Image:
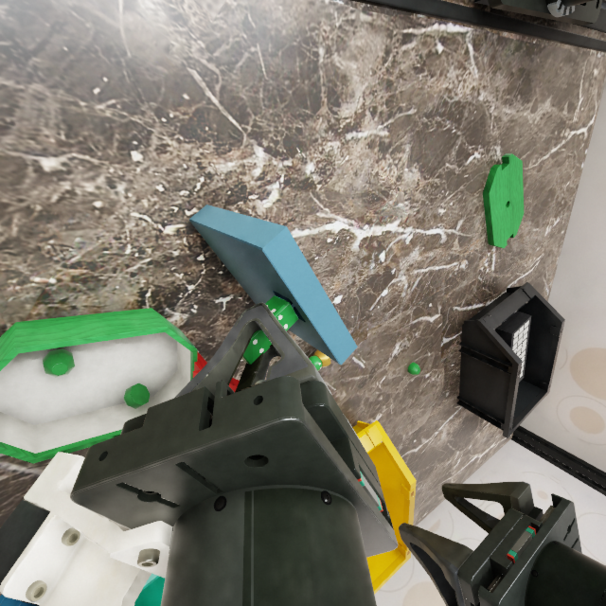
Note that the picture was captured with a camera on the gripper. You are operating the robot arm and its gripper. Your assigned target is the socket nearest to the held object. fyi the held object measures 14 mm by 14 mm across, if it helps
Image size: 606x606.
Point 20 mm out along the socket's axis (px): (262, 331)
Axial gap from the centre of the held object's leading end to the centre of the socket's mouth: 1.6 mm
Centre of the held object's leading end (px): (286, 306)
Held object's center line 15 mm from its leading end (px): (267, 325)
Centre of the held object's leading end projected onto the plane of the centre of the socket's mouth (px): (289, 304)
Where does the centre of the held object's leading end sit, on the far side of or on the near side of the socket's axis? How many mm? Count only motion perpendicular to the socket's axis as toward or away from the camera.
Hard to tell from this view: somewhere between 6.0 mm to the near side and 5.0 mm to the far side. A closer look or another angle would help.
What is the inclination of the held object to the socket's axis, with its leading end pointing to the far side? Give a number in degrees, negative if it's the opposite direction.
6
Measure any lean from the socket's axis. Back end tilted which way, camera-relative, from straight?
Toward the camera.
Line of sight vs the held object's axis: 72°
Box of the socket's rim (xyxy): [270, 289, 306, 323]
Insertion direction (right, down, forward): [0.69, -0.68, 0.25]
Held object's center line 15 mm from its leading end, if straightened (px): (267, 326)
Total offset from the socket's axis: 3.2 mm
